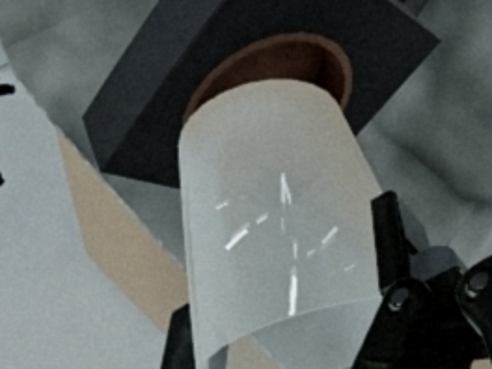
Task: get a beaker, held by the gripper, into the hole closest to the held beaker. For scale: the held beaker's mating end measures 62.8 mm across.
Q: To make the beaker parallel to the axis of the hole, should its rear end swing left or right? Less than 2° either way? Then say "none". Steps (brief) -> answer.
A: Leading end at (261, 136)
50 mm back along its center line: (294, 259)
If it were straight, that would be at (327, 242)
The difference has a component of 37.4 px left
At about 3.15 px/mm, that's 37.4 / 3.15 = 11.9 mm
Its rear end leans asin(11.9 / 50) = 14° that way, so its leading end points right
=> right
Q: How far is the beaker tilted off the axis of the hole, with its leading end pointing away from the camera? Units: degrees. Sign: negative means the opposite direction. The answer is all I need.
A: -1
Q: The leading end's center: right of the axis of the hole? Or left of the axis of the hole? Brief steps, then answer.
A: Leading end at (261, 136), hole at (270, 112)
Gap along the axis ≈ 9.2 mm
Pushed straight in, it lands at (250, 120)
Its miss has a component of 21.3 px left
Scale that way ≈ 2.69 px/mm
Offset = 21.3 / 2.69 = 7.9 mm
=> left
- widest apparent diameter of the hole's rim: 172 px
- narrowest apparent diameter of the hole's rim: 111 px
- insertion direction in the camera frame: [-0.46, -0.67, 0.58]
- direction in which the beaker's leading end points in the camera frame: [-0.25, -0.79, 0.56]
